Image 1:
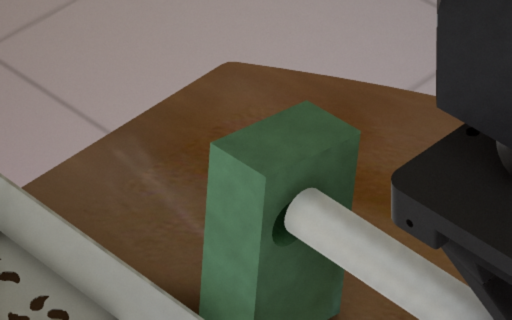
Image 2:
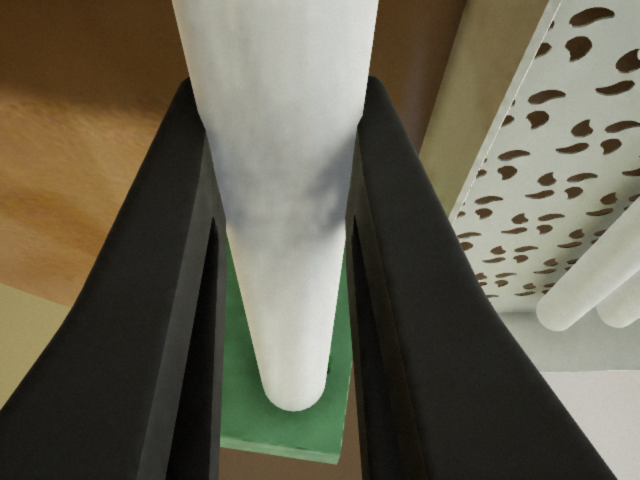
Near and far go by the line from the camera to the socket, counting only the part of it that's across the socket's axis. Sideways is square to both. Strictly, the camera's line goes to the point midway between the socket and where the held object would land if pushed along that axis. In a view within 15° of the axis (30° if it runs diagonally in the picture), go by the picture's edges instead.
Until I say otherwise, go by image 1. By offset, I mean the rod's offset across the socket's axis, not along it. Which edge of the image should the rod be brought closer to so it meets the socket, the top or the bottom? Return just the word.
bottom
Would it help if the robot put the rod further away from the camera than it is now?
Yes
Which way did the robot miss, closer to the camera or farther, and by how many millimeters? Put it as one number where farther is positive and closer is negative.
-4.3 mm
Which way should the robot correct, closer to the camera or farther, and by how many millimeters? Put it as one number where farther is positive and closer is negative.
+4.3 mm
